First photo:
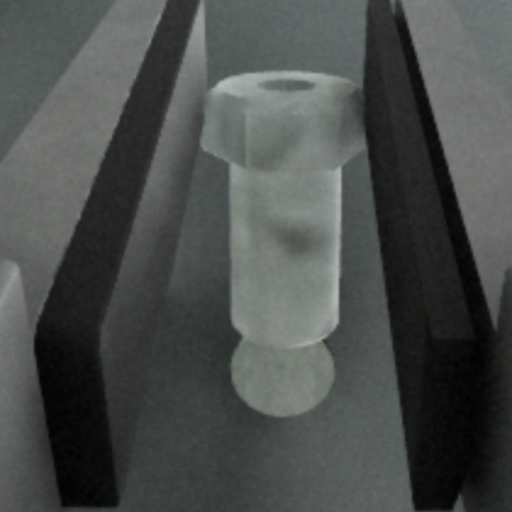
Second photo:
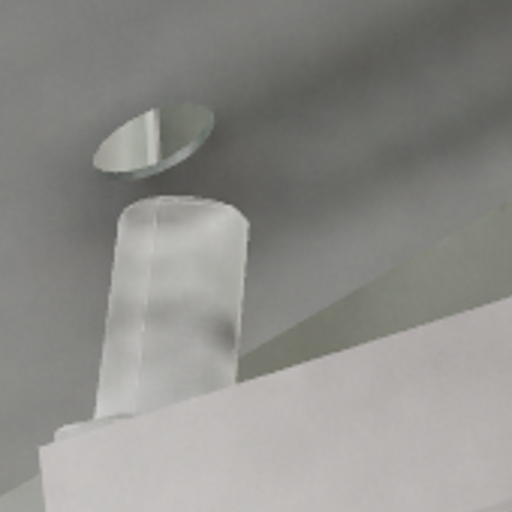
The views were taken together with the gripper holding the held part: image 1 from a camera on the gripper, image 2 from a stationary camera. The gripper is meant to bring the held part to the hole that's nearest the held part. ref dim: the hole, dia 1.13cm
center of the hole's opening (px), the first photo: [283, 366]
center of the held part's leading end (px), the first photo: [284, 323]
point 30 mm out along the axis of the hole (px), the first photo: [278, 181]
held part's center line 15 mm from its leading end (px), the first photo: [285, 183]
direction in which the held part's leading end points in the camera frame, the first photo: [-0.01, 0.98, 0.20]
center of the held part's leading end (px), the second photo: [185, 214]
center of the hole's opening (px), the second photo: [154, 141]
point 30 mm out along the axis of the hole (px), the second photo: [297, 435]
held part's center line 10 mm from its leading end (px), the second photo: [173, 328]
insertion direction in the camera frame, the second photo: [-0.50, -0.76, 0.41]
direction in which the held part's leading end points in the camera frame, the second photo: [-0.01, -0.90, 0.44]
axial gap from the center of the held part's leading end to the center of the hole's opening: 8.0 mm
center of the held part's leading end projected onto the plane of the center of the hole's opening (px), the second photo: [150, 142]
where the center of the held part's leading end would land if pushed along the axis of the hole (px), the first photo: [285, 364]
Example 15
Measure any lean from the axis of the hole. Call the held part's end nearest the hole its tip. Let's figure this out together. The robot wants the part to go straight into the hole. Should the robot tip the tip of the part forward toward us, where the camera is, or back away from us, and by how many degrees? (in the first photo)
Back away from us, 29 degrees.
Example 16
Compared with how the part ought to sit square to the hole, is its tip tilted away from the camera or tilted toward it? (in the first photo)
Toward it
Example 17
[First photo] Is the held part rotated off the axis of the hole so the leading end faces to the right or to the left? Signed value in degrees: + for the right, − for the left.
-2
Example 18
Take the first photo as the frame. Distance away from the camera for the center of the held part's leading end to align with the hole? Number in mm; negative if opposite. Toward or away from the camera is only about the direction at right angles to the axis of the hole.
-0.3
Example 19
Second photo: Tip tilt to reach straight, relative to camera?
4° away from the camera.
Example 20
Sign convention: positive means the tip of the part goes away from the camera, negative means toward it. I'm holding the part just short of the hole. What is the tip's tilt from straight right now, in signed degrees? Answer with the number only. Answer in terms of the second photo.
-4
